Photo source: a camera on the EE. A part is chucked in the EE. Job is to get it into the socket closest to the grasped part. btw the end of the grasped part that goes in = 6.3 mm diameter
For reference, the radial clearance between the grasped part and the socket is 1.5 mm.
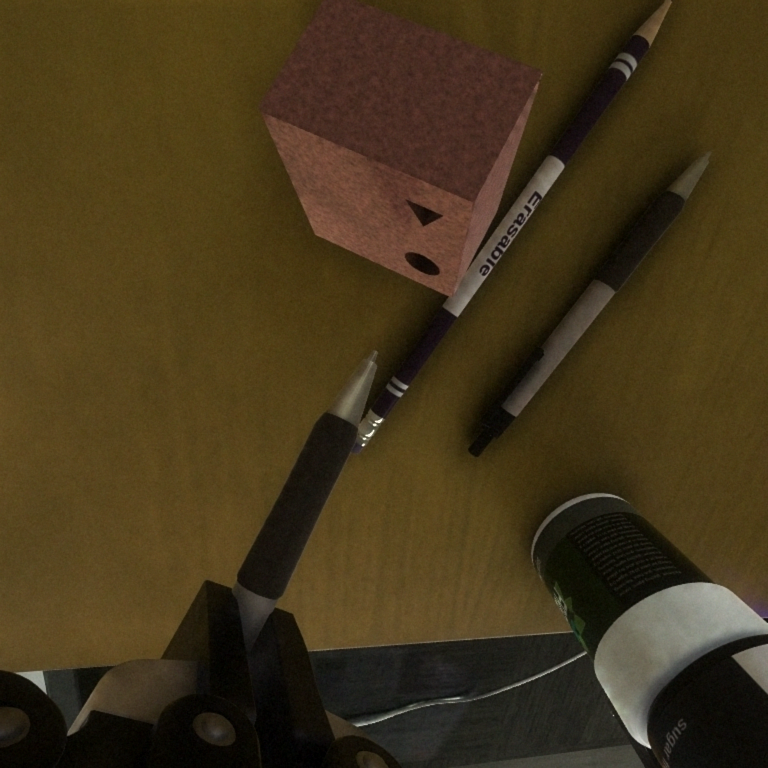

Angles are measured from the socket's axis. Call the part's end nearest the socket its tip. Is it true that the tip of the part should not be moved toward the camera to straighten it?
No
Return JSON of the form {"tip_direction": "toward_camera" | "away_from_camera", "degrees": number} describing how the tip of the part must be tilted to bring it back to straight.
{"tip_direction": "toward_camera", "degrees": 9}
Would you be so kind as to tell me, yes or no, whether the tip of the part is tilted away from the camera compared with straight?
Yes
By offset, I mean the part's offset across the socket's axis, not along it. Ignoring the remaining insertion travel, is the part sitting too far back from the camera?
Yes.
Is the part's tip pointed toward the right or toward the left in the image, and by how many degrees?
Toward the left, 2°
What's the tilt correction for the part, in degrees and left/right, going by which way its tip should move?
2° right
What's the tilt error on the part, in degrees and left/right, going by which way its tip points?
2° left
